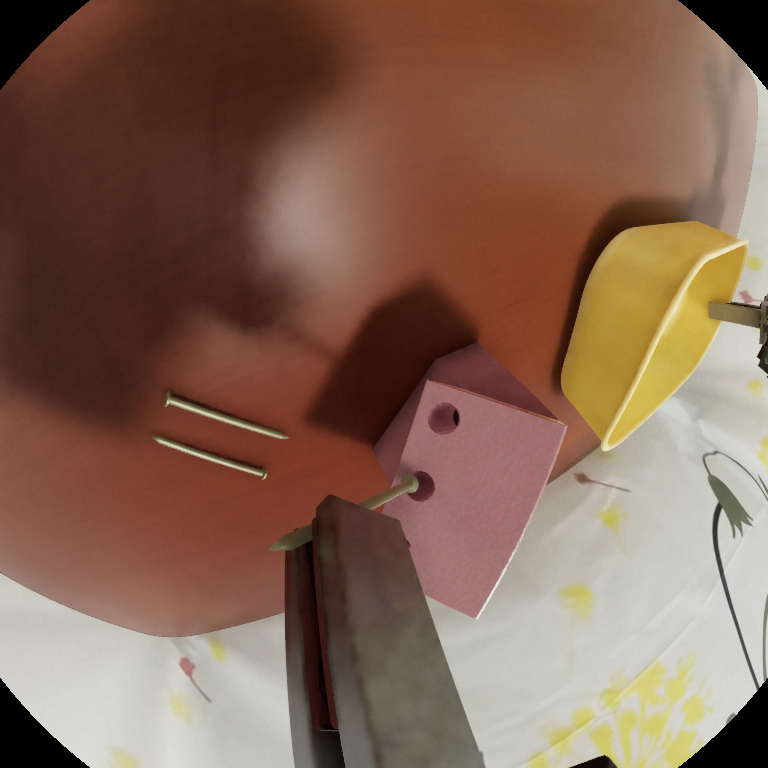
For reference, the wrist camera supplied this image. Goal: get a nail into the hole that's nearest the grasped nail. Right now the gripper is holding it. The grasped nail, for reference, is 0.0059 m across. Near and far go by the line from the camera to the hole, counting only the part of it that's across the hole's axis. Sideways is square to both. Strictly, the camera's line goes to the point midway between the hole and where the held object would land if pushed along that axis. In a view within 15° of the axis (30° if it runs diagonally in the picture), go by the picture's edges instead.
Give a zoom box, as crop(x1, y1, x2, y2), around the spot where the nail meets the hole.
crop(370, 430, 470, 530)
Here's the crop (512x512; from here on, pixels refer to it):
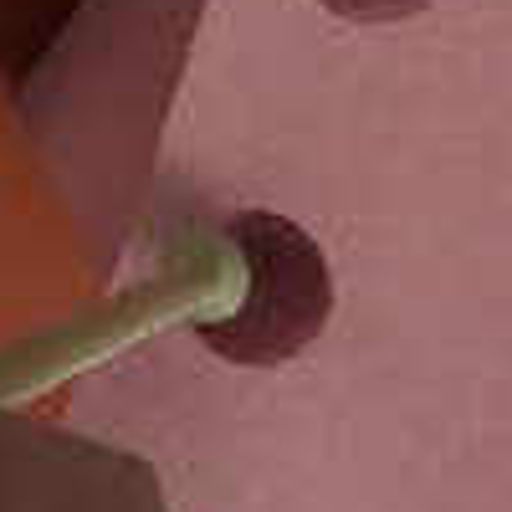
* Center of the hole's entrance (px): (253, 288)
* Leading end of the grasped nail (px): (206, 273)
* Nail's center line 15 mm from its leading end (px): (96, 330)
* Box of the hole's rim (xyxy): [178, 209, 331, 366]
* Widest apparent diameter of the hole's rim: 163 px
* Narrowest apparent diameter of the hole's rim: 149 px
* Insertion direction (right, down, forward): [0.46, 0.08, 0.88]
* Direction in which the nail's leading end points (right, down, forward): [0.46, 0.06, 0.88]
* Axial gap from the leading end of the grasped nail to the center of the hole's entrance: 0.8 mm
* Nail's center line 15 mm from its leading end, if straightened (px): (97, 325)
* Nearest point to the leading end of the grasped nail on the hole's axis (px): (248, 291)
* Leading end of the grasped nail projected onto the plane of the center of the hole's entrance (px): (211, 270)
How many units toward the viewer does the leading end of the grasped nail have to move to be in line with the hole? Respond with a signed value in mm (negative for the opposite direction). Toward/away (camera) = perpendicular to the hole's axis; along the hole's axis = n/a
+2.0
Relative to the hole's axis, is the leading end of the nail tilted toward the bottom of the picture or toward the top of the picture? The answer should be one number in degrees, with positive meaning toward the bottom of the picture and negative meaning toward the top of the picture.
-1
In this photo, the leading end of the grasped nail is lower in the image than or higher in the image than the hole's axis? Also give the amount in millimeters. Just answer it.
2.2 mm higher
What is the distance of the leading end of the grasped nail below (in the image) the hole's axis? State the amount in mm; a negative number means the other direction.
-2.2
